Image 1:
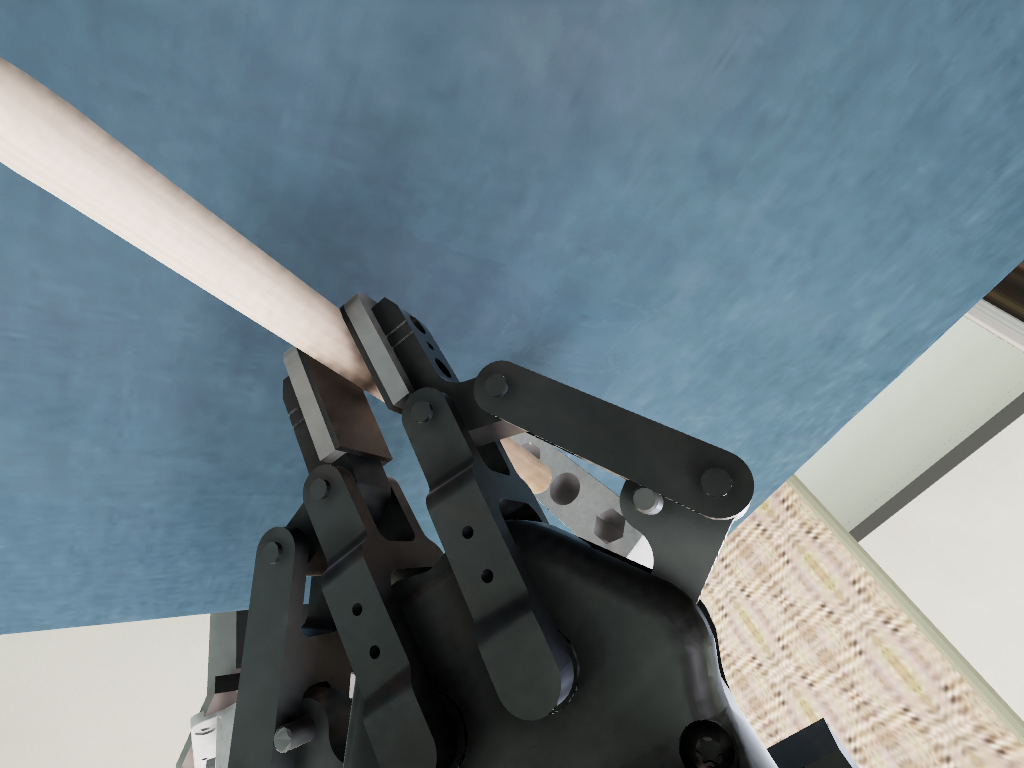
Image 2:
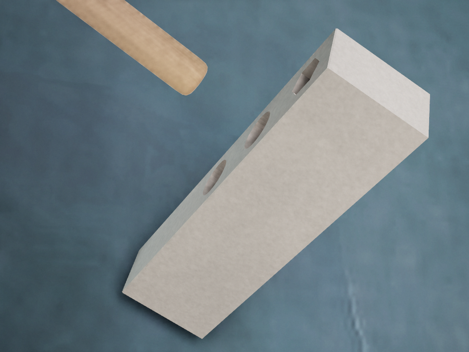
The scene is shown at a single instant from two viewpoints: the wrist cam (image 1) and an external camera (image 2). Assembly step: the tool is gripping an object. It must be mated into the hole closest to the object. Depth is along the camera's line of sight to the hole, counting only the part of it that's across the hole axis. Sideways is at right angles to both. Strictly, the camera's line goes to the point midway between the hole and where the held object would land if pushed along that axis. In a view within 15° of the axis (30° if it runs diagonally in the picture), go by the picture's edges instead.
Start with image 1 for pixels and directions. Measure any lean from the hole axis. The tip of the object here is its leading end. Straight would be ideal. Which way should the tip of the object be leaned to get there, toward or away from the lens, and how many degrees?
Toward the lens, 4°
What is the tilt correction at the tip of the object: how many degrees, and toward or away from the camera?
4° toward the camera
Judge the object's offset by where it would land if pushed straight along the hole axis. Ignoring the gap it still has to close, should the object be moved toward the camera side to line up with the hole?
No
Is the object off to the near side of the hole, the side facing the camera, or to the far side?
near
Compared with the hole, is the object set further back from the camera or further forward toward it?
Further forward
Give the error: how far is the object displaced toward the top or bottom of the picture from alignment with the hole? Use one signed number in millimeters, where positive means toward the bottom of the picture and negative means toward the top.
+3 mm
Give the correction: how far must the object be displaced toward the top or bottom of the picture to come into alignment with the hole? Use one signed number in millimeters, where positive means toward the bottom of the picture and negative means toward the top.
-3 mm
